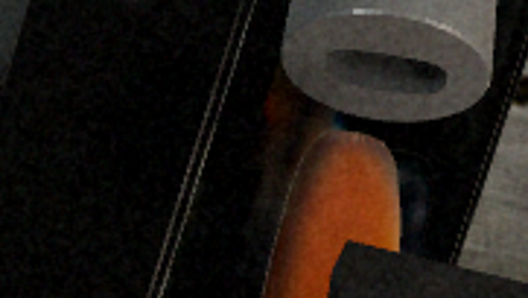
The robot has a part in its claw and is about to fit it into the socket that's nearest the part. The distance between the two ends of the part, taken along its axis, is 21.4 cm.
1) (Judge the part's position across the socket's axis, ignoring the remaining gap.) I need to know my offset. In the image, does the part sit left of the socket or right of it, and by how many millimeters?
Left of it, 3 mm

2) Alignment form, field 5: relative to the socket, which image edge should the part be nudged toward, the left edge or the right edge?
Right edge

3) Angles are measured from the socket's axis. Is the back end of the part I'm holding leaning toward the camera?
No.

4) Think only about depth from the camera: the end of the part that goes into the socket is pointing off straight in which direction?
Toward the camera
